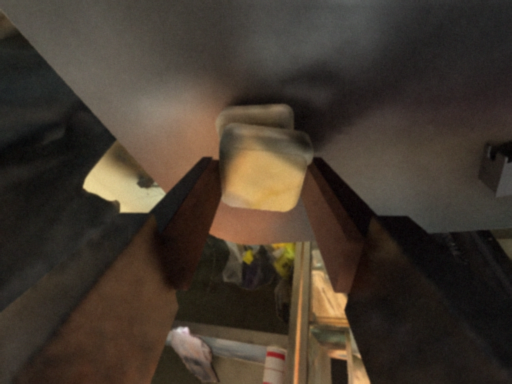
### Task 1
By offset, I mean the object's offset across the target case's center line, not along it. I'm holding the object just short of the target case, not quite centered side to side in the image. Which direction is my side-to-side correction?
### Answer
Leftward.

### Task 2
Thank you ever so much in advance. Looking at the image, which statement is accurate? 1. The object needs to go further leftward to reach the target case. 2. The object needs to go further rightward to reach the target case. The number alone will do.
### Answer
1

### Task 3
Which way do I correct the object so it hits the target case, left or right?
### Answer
left

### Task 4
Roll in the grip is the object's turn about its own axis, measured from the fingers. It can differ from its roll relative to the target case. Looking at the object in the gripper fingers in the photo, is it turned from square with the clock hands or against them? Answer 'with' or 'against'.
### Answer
with

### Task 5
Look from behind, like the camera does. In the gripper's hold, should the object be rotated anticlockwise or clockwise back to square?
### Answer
It should be rotated anticlockwise by 7 degrees.

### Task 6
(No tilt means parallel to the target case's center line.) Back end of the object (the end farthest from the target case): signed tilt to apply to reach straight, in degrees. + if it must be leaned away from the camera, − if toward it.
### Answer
4°

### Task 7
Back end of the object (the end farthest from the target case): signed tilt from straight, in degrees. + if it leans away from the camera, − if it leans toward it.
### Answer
-4°

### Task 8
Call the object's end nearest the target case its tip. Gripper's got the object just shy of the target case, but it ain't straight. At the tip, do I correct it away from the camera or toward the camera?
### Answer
Toward

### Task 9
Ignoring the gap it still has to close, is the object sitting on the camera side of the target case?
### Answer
Yes

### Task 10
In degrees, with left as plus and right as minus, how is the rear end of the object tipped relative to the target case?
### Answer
-9°

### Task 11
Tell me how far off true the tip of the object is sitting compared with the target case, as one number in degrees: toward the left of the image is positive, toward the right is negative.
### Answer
9°

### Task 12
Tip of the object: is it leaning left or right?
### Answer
Left.

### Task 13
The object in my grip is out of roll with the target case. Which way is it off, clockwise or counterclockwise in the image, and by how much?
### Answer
Clockwise, by 13°.
